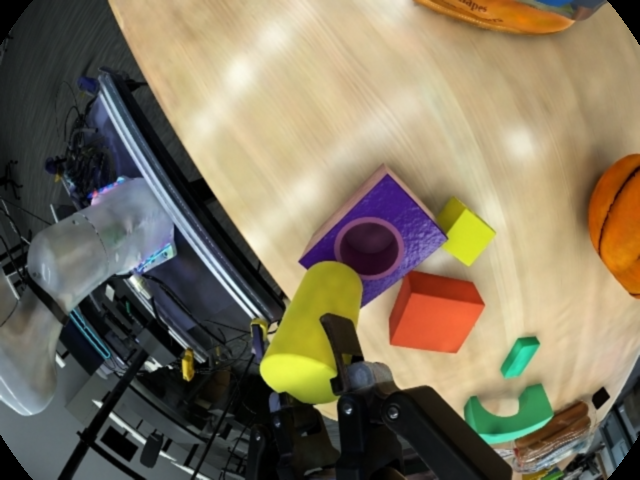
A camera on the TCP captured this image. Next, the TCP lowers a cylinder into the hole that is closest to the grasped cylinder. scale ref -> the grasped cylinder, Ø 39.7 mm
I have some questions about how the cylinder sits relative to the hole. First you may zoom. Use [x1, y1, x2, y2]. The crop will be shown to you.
[220, 110, 510, 400]
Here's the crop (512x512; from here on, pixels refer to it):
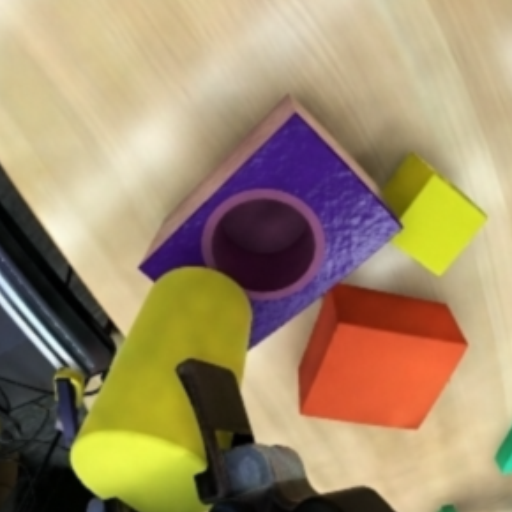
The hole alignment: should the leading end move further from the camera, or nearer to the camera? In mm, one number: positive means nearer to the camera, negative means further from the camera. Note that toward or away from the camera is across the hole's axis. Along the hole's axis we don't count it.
+19.5
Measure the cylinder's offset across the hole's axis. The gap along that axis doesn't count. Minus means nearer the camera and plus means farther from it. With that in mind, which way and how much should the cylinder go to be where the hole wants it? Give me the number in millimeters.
-19.5 mm
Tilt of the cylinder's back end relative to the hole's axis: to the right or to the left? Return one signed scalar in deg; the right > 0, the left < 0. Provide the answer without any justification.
-2
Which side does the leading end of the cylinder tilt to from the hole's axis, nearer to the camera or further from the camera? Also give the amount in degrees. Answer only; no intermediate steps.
nearer, 1°
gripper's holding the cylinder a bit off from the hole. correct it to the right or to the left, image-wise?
to the right
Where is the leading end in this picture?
(199, 311)
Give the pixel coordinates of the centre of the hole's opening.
(263, 247)
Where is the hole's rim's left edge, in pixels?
(211, 240)
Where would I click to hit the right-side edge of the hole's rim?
(314, 255)
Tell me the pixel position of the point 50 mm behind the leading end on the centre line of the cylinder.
(167, 409)
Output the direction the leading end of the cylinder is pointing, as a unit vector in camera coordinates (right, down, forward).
[0.22, -0.43, 0.88]
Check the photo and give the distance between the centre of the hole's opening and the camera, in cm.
17.9 cm
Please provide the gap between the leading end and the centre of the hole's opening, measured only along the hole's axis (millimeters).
21.0 mm
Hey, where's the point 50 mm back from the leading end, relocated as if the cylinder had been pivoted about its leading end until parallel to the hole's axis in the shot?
(173, 408)
